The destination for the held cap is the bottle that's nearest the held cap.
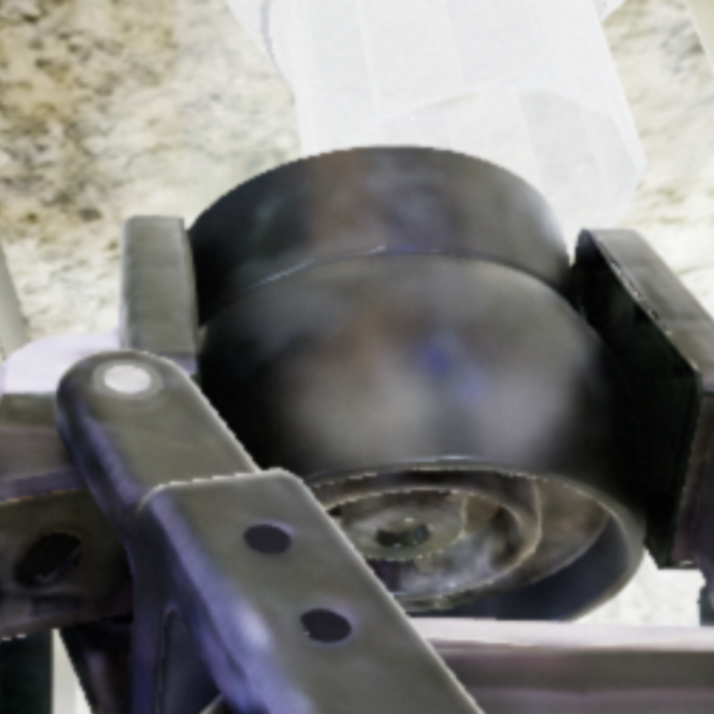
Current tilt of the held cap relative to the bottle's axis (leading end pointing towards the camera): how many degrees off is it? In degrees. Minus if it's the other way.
-1
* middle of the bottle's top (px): (474, 192)
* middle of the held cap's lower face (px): (363, 272)
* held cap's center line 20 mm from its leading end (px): (384, 414)
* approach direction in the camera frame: [0.00, -0.77, 0.64]
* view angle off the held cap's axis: 54 deg
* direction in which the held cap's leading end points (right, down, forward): [0.01, -0.76, 0.65]
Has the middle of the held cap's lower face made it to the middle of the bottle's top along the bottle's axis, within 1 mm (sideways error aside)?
no
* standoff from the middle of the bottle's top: 11.6 mm
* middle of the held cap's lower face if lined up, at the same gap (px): (491, 267)
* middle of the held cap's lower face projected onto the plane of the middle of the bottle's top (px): (351, 197)
